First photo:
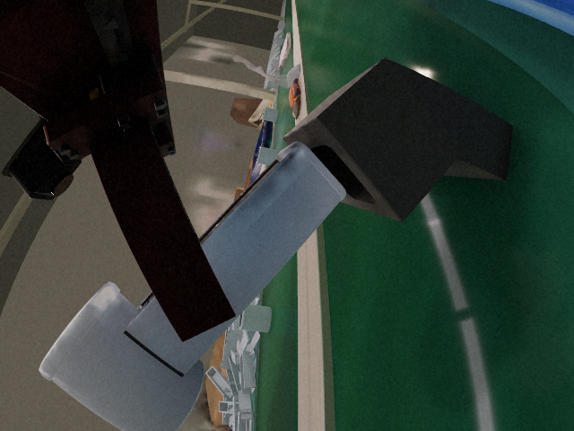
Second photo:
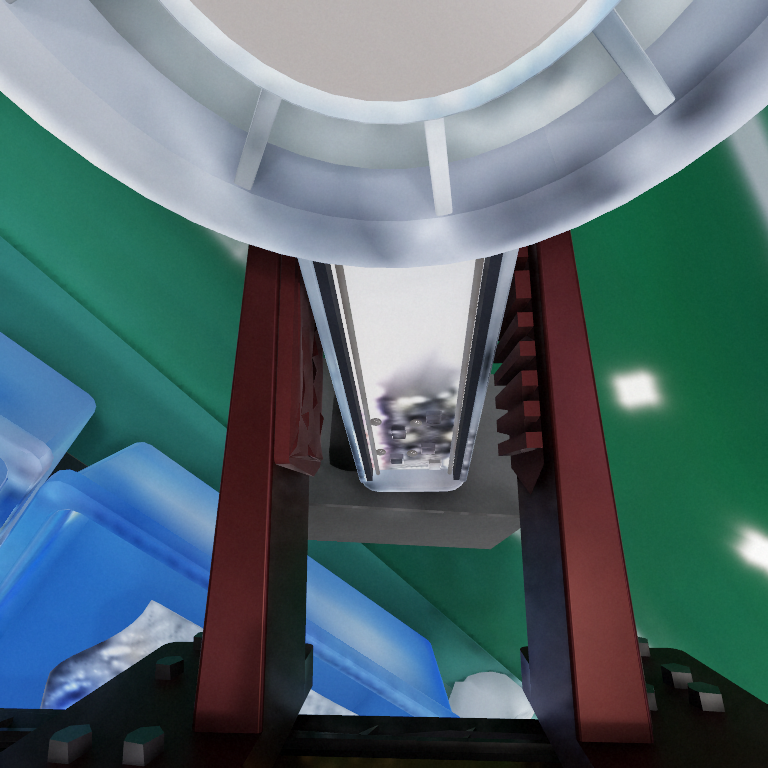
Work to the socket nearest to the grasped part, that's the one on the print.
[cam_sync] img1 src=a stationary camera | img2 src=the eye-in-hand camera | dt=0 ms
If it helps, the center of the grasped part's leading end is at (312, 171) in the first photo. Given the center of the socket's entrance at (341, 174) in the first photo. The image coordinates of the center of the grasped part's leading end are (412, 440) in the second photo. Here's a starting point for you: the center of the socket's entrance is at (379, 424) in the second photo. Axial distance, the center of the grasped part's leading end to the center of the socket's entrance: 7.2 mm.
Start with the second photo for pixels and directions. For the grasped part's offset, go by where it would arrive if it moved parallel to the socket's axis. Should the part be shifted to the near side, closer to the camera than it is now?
No
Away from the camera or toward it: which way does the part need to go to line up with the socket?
away
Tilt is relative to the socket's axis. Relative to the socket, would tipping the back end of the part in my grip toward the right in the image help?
Yes
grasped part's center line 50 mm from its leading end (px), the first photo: (236, 253)
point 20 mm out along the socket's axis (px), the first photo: (309, 206)
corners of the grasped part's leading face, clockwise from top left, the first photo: (278, 152), (300, 137), (351, 195), (321, 198)
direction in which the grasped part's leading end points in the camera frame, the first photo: [0.66, -0.72, 0.22]
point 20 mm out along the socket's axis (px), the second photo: (389, 391)
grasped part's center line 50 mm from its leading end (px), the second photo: (409, 332)
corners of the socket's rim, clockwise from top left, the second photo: (335, 376), (425, 384), (429, 476), (327, 469)
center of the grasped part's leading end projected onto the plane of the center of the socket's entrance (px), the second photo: (407, 450)
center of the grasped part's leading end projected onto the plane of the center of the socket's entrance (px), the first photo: (323, 161)
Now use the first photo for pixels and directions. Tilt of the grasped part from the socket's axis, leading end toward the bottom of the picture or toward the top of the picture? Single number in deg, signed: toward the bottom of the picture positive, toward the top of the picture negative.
-3.1
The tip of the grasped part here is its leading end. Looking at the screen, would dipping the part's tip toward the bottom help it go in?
Yes
